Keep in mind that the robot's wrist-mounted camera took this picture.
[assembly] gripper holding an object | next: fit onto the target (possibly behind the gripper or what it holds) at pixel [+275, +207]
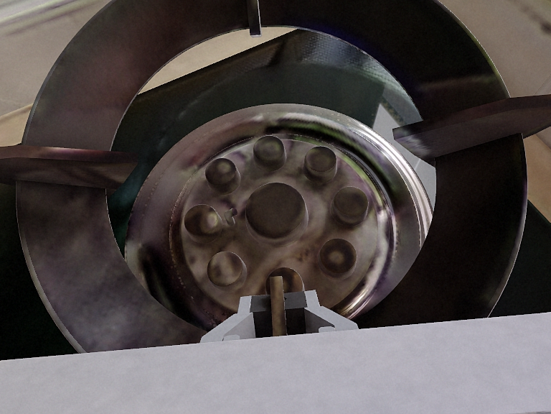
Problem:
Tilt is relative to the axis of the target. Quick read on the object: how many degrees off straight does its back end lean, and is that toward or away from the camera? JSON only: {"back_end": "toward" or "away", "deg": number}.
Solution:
{"back_end": "toward", "deg": 14}
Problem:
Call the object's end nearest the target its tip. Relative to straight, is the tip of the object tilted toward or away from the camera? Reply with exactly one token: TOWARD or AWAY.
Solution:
AWAY
